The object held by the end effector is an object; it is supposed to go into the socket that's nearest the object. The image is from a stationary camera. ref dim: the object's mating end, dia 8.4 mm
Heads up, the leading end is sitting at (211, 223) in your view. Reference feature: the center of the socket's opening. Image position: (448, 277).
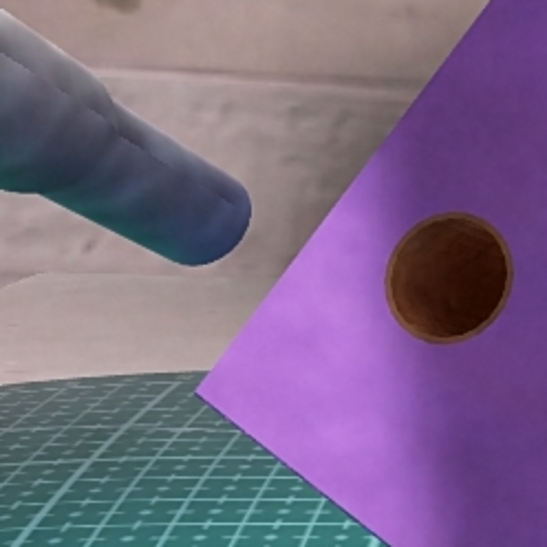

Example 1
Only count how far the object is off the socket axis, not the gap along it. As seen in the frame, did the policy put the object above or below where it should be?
Below
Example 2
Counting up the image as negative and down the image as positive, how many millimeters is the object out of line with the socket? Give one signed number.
+1 mm
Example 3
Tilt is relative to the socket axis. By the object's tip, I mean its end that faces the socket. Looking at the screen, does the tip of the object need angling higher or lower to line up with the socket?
Higher
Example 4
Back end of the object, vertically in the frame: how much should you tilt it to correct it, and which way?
8°, down
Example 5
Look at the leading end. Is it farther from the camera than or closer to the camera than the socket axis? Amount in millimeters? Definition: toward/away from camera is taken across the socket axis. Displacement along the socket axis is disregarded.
Farther, 4 mm
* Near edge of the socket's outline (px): (503, 294)
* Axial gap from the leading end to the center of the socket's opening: 24 mm
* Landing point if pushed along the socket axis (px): (397, 280)
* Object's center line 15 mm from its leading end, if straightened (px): (48, 173)
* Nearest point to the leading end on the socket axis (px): (272, 219)
